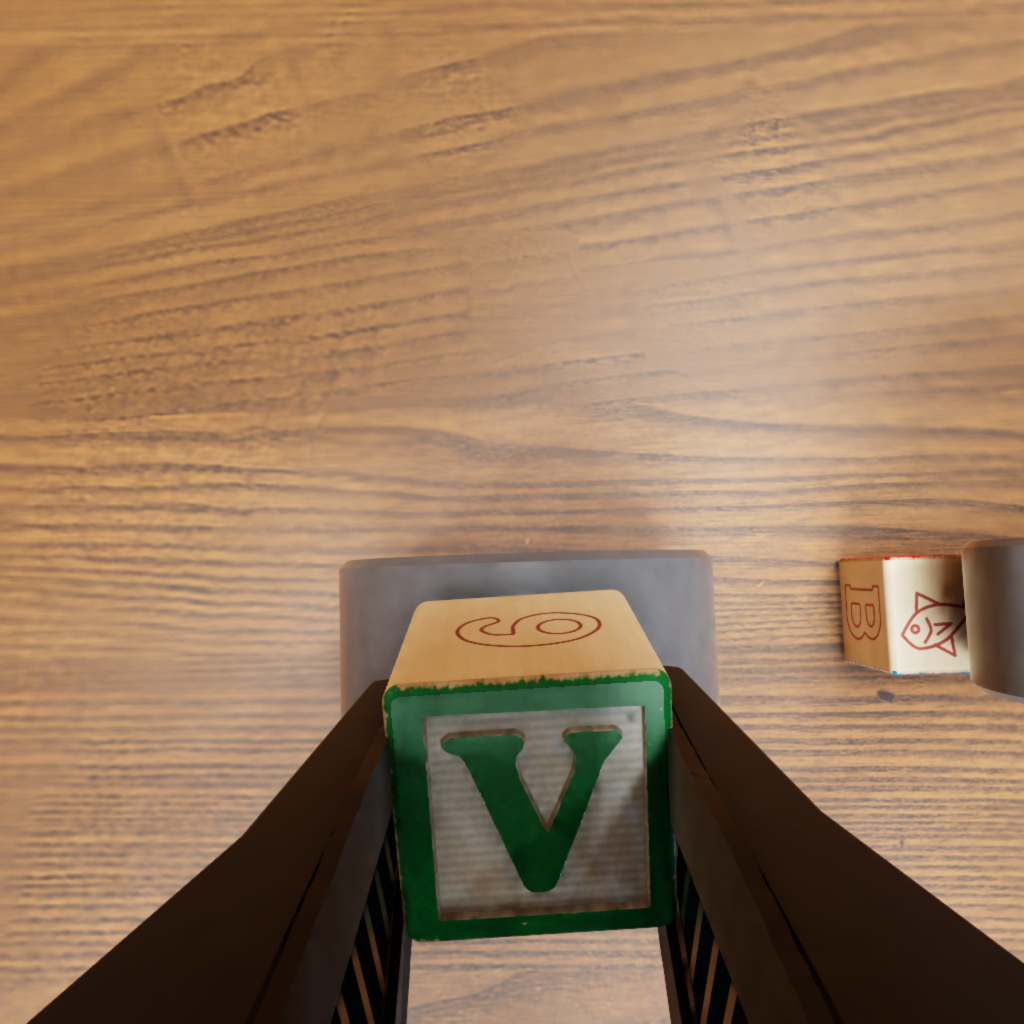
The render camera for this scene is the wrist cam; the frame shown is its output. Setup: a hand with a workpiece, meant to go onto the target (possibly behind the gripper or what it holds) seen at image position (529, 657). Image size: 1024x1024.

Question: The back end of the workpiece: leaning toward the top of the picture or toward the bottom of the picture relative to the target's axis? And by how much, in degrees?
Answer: down, 15 deg

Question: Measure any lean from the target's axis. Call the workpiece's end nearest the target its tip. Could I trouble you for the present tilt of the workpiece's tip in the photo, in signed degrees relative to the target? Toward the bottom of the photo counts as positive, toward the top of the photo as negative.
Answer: -15°

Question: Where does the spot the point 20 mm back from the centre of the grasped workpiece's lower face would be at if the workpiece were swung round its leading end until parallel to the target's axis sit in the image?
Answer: (526, 720)

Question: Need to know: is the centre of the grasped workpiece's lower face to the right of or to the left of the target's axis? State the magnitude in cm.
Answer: left, 0.1 cm

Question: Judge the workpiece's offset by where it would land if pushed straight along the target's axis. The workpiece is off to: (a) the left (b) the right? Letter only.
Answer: a

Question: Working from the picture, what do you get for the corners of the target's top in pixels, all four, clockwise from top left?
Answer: (471, 556), (580, 553), (588, 759), (477, 762)

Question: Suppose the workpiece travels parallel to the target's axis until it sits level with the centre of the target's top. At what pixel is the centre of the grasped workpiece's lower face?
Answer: (524, 681)

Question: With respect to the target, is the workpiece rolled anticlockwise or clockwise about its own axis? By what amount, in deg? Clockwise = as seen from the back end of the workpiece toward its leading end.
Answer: anticlockwise, 2 deg

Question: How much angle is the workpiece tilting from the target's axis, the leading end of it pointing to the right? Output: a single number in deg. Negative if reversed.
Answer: -1

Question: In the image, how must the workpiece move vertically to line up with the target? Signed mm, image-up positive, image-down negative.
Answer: +4 mm

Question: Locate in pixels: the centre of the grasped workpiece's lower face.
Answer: (525, 692)
